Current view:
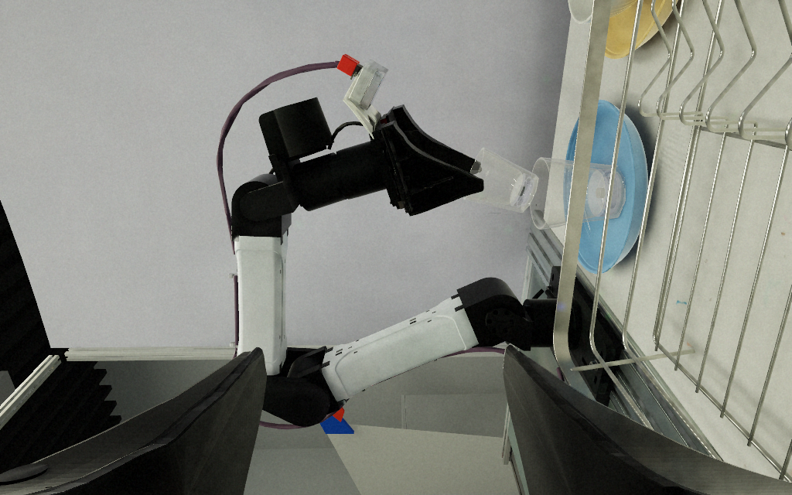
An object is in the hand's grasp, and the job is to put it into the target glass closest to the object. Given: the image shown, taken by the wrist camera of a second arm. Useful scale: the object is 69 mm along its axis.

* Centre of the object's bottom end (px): (529, 193)
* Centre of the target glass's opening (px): (539, 193)
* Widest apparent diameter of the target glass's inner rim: 68 px
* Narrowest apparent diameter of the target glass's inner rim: 21 px
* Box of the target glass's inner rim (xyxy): [530, 159, 550, 227]
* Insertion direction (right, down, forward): [1.00, -0.01, 0.02]
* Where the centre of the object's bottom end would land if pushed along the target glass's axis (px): (539, 193)
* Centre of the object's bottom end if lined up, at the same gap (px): (529, 193)
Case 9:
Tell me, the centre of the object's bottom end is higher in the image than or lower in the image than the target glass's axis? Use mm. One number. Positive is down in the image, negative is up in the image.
0.2
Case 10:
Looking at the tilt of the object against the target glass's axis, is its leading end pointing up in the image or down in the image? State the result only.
Down
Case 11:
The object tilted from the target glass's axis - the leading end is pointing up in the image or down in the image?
Down
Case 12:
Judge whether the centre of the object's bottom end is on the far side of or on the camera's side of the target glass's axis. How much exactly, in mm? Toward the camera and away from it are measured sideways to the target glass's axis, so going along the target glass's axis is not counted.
Can't tell exactly from this view: probably between 9.0 mm to the camera's side and 7.0 mm to the far side. A closer look or another angle would help.
